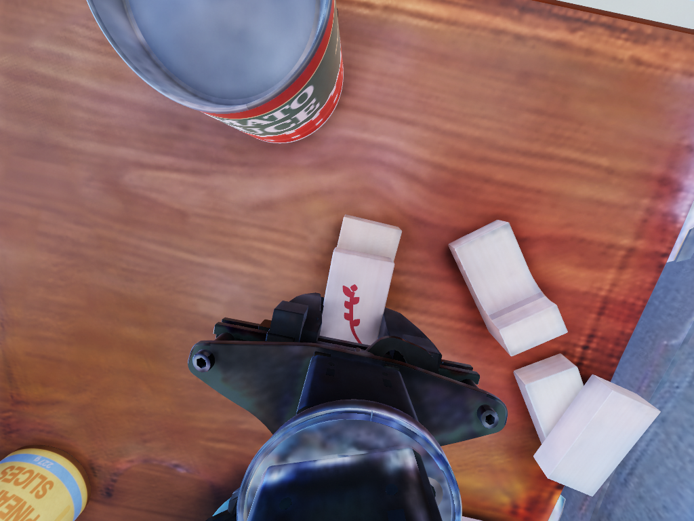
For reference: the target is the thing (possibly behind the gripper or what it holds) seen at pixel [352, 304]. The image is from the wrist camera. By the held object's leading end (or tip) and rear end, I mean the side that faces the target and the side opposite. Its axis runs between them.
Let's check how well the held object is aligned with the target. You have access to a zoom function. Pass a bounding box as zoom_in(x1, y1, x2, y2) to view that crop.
zoom_in(170, 190, 470, 490)
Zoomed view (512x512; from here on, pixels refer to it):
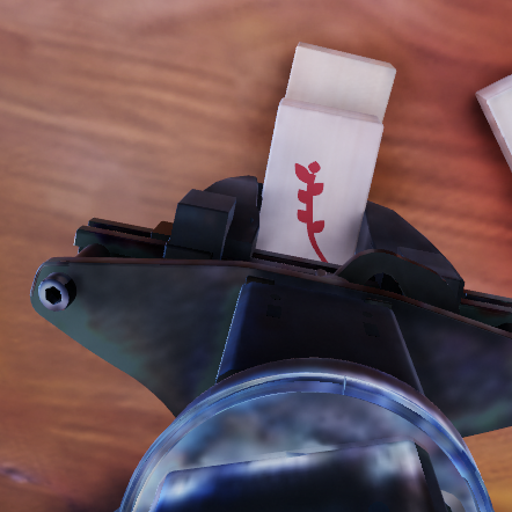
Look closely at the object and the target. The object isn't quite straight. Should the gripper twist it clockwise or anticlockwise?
clockwise
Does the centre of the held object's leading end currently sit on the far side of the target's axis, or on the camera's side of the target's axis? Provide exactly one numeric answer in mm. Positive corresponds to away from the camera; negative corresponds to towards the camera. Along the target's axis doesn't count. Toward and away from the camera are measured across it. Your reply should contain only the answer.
0.2
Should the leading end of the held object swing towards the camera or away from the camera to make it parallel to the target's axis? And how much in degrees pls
Towards, 3°
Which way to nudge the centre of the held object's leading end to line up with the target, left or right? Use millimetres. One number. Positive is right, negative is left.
0.5
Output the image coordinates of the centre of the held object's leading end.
x=310, y=201
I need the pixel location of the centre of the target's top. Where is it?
x=312, y=196
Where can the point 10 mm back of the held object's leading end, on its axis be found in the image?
x=310, y=212
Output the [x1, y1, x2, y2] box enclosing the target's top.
[235, 44, 398, 329]
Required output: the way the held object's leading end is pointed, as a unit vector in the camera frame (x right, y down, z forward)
[0.02, -0.18, 0.98]
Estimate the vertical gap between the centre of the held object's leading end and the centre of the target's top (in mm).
4.0 mm
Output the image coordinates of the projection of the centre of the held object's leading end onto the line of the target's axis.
x=311, y=200
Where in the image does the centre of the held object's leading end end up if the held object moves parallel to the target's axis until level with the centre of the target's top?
x=310, y=196
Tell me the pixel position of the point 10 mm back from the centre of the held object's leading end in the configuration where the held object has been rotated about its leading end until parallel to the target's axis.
x=309, y=214
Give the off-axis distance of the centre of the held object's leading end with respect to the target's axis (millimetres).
0.5 mm
